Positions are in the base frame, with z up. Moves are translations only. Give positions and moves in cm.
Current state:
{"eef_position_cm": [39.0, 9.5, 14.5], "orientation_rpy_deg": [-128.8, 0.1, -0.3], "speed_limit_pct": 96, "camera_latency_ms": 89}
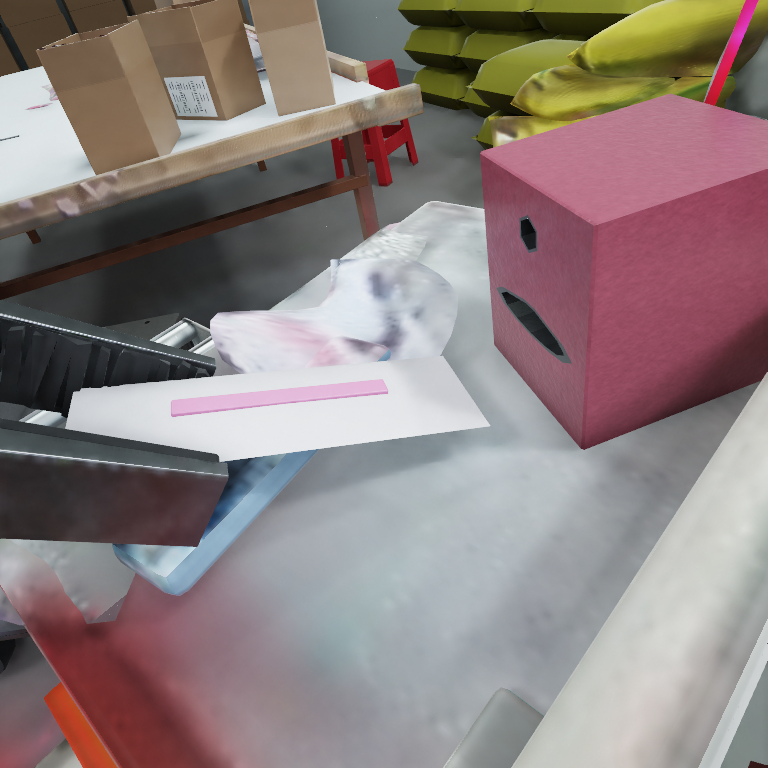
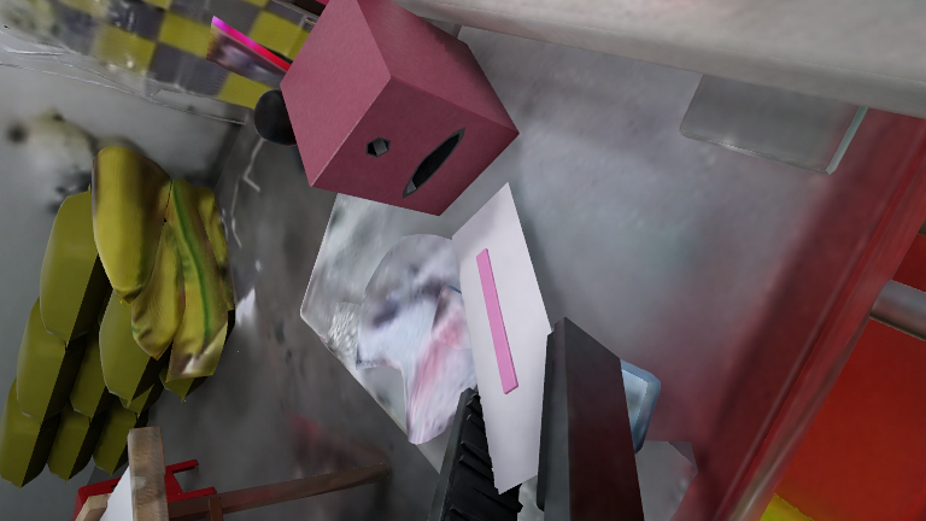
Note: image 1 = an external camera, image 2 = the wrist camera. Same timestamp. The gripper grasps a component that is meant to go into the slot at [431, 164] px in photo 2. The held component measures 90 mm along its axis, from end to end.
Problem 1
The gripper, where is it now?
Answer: [39.0, 9.5, 14.5]
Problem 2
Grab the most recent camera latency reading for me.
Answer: 89 ms
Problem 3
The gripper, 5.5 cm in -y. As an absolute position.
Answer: [39.0, 4.0, 14.5]
